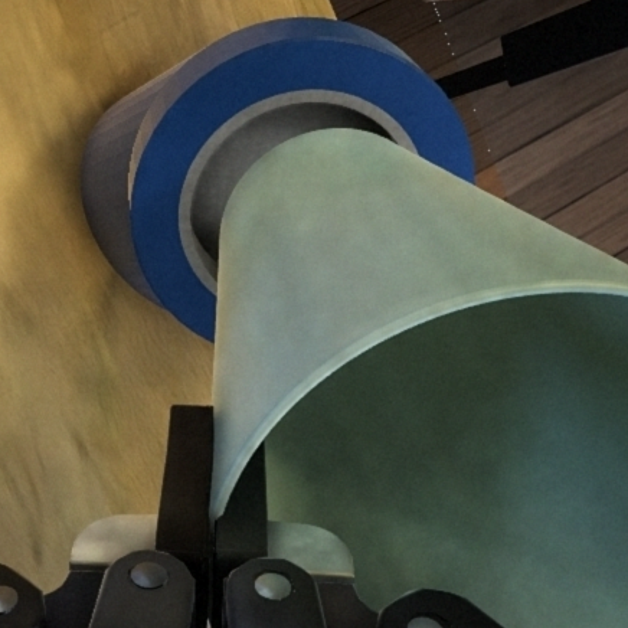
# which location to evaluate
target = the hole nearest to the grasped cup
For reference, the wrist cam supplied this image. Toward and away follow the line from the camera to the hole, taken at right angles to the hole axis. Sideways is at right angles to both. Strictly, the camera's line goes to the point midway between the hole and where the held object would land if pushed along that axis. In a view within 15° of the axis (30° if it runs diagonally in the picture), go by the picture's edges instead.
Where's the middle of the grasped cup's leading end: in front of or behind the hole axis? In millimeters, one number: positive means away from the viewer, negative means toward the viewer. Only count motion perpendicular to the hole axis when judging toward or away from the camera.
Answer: -7
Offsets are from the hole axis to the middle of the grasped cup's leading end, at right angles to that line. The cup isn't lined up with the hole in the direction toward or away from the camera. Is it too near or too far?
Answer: Too near
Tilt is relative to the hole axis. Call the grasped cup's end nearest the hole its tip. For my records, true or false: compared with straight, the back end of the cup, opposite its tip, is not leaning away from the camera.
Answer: True
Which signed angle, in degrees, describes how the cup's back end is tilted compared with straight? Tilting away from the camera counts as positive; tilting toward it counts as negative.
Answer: -2°
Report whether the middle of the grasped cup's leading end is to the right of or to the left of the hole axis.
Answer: right
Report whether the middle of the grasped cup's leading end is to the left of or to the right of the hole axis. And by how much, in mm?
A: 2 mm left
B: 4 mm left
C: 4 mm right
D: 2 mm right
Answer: C
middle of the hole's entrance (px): (301, 212)
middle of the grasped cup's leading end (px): (326, 232)
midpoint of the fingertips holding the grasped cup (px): (216, 452)
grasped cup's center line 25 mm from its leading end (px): (347, 271)
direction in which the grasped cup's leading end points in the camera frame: [-0.02, -0.49, 0.87]
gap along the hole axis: 32 mm
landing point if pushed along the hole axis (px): (304, 187)
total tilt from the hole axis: 2°
